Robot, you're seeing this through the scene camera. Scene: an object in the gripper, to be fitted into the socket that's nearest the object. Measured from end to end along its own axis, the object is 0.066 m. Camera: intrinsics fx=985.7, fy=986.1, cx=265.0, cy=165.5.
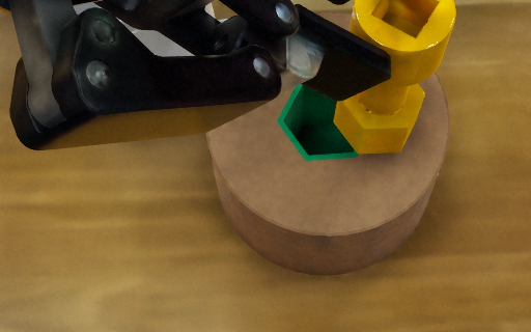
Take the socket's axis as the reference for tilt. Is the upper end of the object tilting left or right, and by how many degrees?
Right, 2 degrees
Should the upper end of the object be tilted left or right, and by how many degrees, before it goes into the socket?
Left, 2 degrees
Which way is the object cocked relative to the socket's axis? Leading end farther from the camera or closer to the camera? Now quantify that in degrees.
closer, 5 degrees
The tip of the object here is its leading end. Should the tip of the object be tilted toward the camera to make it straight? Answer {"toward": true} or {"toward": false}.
{"toward": false}
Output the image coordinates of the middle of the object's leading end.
[374, 120]
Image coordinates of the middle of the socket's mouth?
[327, 118]
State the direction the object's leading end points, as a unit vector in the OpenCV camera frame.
[-0.02, 0.43, 0.90]
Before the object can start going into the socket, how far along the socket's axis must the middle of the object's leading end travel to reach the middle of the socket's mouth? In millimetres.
2.0 mm
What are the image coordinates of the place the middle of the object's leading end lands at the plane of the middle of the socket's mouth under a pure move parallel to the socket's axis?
[374, 123]
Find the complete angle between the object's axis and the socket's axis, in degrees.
6 degrees
